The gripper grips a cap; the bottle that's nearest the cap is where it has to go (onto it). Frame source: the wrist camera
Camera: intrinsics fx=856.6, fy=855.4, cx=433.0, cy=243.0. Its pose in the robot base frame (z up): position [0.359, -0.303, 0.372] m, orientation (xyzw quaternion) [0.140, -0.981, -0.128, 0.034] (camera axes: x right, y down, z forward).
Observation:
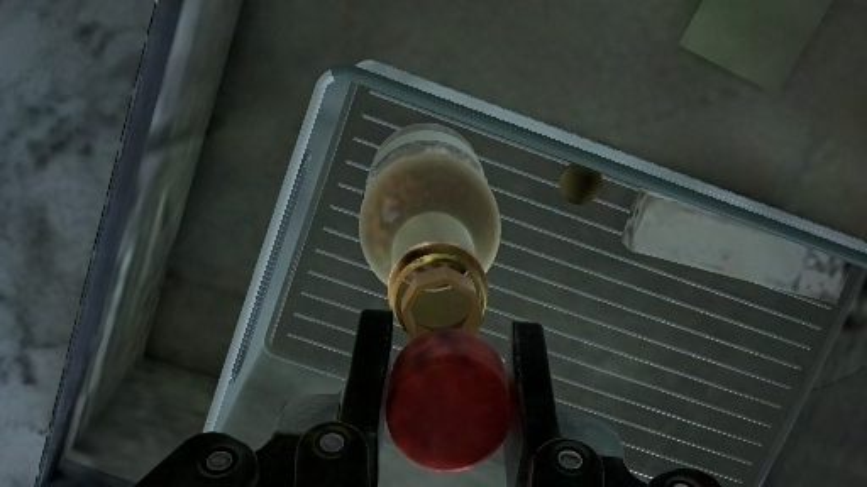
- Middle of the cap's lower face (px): (448, 384)
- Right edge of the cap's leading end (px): (508, 378)
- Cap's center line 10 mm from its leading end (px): (449, 407)
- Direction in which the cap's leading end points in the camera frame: [-0.01, -0.27, 0.96]
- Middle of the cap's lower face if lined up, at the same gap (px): (448, 369)
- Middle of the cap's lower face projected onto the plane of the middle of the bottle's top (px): (442, 330)

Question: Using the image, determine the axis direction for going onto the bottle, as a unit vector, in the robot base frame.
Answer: [0.00, 0.00, -1.00]

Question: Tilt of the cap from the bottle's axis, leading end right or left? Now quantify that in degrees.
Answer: 1° right

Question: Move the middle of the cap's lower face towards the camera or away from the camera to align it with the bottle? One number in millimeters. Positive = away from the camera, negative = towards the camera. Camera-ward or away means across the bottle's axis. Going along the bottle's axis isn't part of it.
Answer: -3.4

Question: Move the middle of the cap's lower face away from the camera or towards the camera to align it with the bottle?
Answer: Towards

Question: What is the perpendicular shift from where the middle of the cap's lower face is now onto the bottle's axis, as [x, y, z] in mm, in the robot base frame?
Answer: [1.0, -3.3, 0.0]
